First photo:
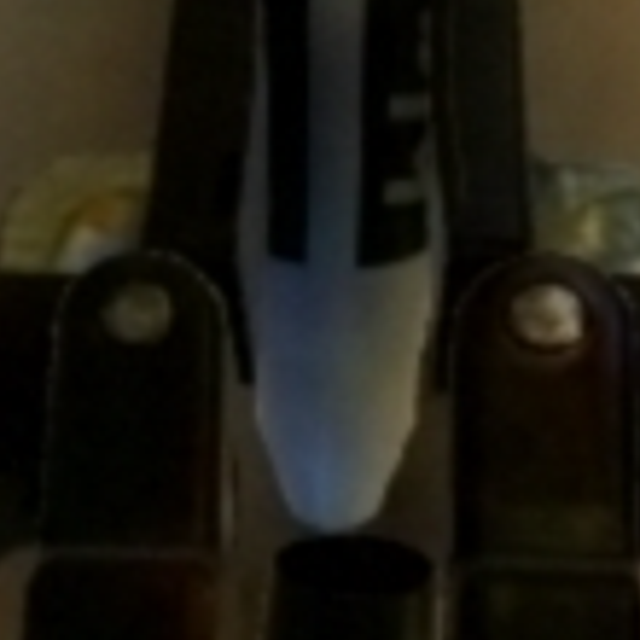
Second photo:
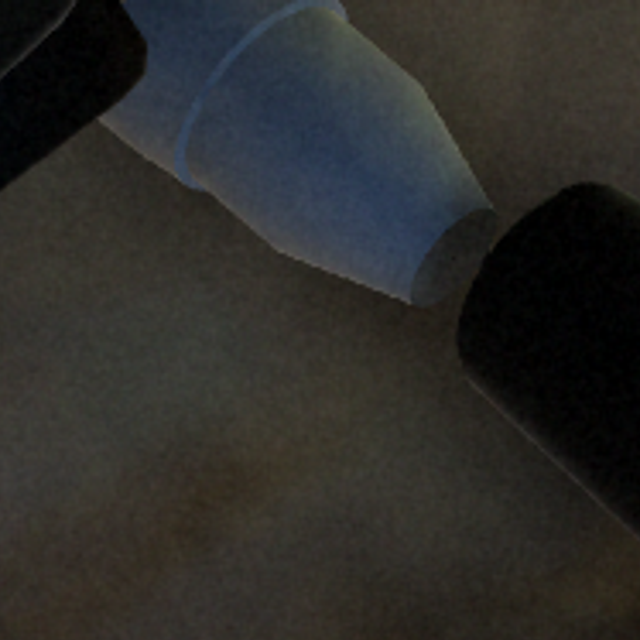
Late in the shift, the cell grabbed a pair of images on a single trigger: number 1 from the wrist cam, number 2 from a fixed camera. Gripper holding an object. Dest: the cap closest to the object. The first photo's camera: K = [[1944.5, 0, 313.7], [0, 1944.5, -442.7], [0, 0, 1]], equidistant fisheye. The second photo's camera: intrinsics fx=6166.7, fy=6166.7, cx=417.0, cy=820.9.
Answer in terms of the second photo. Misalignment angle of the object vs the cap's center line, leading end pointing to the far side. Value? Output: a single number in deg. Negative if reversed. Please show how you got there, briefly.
Leading end at [454, 257]
20 mm back along its center line: [242, 76]
If it were straight, that would be at [249, 102]
The difference has a component of 23.3 px to the near side
At about 8.37 px/mm, that's 23.3 / 8.37 = 2.8 mm
Its tail end leans asin(2.8 / 20) = 8° that way, so its leading end points to the far side
So: 8

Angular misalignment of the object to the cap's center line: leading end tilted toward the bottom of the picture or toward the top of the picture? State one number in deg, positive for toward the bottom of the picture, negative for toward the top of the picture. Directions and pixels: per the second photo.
3

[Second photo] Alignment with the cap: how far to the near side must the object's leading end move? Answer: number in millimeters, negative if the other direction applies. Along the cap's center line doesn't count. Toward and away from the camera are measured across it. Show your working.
The second photo: leading end at [454, 257], cap at [542, 284]
The first photo: leading end at [332, 506], cap at [354, 565]
Let g be the gap along the axis, d the offset away from the second photo's camera, and s the offset downward in the second photo
s ≈ 2.1 mm
In the second photo it looks 5.7 mm out along the axis: 0.86 g - 0.51 d = 5.7
In the first photo it looks 5.5 mm out along the axis: 0.92 g + 0.35 d + 0.2 s = 5.5
Solving: g = 6.0 mm, d = -1.1 mm
So: -1.1
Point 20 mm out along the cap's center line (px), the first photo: [365, 370]
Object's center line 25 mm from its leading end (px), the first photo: [339, 268]
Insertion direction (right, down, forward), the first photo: [-0.05, 0.99, -0.10]
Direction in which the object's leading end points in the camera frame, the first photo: [-0.02, 1.00, 0.04]
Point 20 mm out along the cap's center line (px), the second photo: [334, 127]
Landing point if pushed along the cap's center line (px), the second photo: [517, 305]
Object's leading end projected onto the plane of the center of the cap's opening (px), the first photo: [329, 562]

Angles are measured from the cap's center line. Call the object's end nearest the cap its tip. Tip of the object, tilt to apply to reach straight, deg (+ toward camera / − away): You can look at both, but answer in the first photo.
9°

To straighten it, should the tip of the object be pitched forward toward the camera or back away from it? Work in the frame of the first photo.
The tip should be pitched forward toward the camera.

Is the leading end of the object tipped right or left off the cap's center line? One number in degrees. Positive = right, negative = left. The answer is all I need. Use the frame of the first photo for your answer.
1
